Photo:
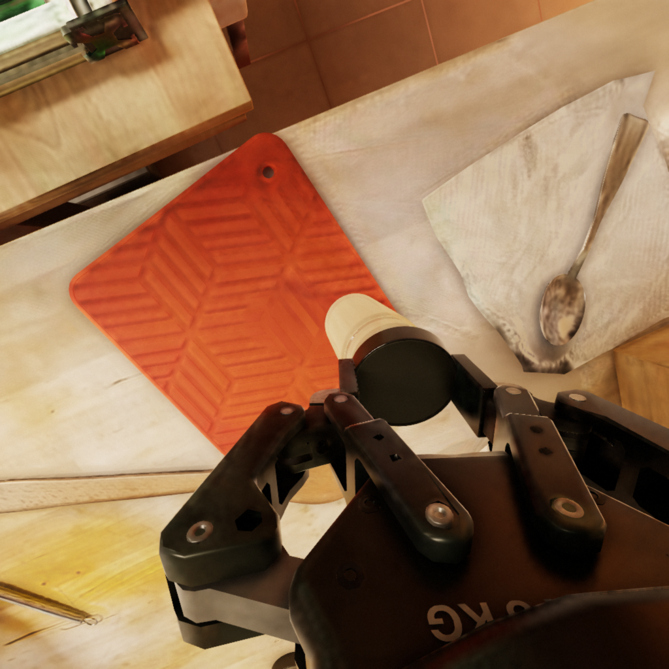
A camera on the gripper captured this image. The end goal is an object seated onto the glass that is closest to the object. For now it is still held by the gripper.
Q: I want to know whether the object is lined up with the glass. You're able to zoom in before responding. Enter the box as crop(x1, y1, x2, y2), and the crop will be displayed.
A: crop(310, 300, 470, 460)
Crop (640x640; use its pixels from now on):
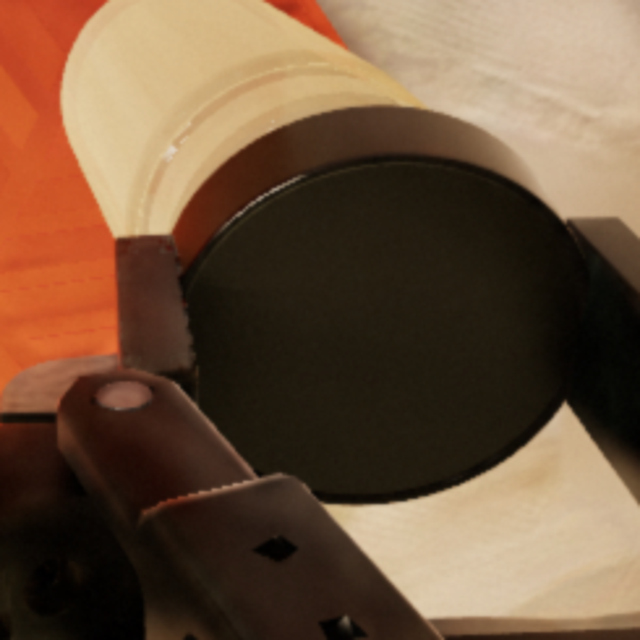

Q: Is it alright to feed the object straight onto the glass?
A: Not yet. Tilt the object's back end 6 deg to the right and 13 deg toward the top of the picture, pivoting on its leading end. Shift the object 0.9 mm to the left. Then push it straight on.

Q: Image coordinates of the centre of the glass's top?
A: (334, 263)

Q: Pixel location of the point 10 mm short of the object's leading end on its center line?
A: (376, 333)

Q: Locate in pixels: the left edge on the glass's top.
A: (159, 272)

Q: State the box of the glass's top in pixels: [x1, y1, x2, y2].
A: [160, 91, 501, 424]

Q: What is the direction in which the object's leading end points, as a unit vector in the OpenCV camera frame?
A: [-0.02, -0.46, 0.89]

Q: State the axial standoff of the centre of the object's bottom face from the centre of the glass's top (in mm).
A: 7.6

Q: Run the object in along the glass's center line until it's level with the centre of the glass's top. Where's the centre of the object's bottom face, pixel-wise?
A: (340, 264)
